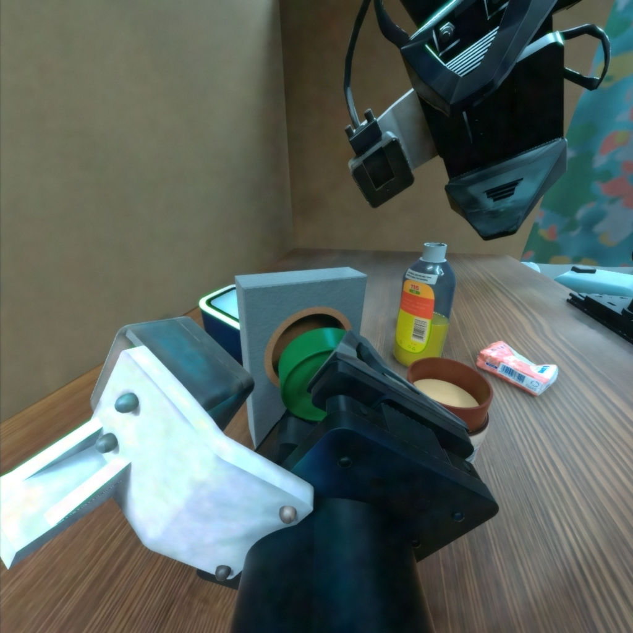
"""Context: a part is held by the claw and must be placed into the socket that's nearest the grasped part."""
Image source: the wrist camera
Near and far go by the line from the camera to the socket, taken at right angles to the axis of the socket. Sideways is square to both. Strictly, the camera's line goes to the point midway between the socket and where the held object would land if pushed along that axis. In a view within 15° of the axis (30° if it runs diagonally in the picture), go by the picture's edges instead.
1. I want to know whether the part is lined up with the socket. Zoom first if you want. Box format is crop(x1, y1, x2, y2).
crop(250, 270, 420, 440)
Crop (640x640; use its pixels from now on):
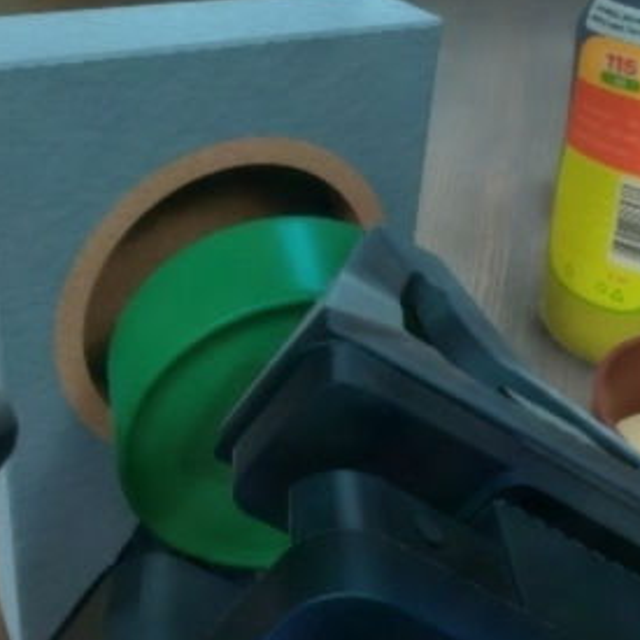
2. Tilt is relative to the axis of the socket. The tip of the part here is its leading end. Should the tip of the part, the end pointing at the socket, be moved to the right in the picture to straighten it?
No
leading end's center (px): (275, 358)
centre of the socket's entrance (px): (234, 307)
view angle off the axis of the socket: 41 deg
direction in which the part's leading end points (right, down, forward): [-0.17, -0.48, 0.86]
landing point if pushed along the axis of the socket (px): (234, 308)
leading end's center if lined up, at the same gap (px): (276, 357)
